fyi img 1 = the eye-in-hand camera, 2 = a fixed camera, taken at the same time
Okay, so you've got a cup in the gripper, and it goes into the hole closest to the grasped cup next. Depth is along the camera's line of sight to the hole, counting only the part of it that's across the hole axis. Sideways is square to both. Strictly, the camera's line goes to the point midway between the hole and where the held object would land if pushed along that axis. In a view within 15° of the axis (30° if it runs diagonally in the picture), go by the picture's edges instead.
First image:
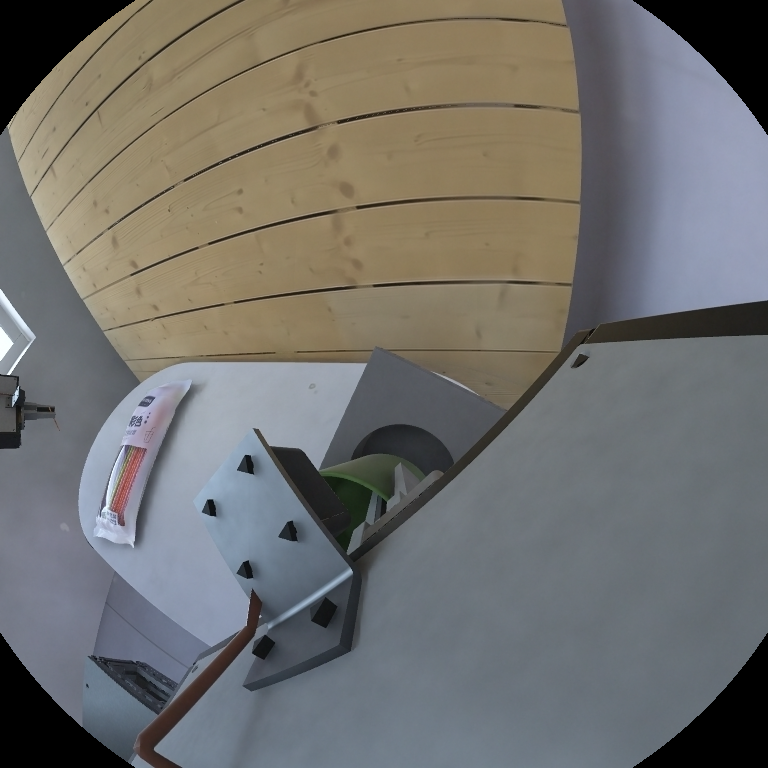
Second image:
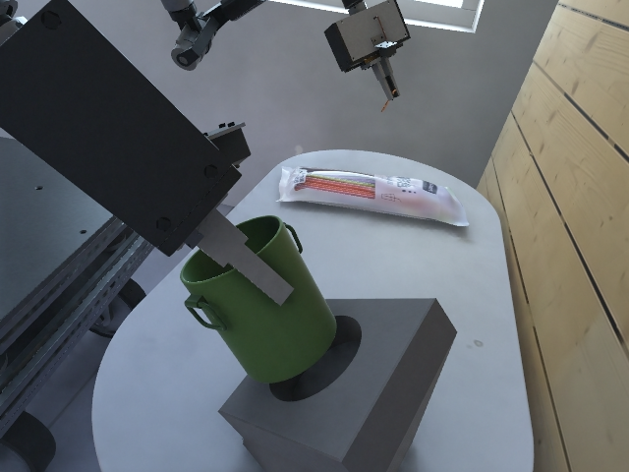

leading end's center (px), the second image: [290, 343]
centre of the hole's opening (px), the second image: [314, 355]
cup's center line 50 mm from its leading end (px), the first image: [360, 528]
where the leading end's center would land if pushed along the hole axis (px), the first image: [385, 502]
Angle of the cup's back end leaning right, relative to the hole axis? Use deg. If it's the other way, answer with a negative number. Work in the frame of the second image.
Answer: 6
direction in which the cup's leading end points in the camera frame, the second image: [0.43, 0.81, 0.39]
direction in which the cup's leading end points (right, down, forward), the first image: [0.24, 0.12, 0.96]
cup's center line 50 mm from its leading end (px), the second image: [258, 292]
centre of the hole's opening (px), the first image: [401, 478]
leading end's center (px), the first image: [382, 506]
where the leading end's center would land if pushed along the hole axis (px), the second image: [296, 350]
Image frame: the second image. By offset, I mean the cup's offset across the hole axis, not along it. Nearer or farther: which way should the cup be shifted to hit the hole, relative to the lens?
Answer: Nearer
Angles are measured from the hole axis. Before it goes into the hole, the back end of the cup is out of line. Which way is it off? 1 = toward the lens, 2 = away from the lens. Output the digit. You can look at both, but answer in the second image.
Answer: 1
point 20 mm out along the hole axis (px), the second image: [298, 335]
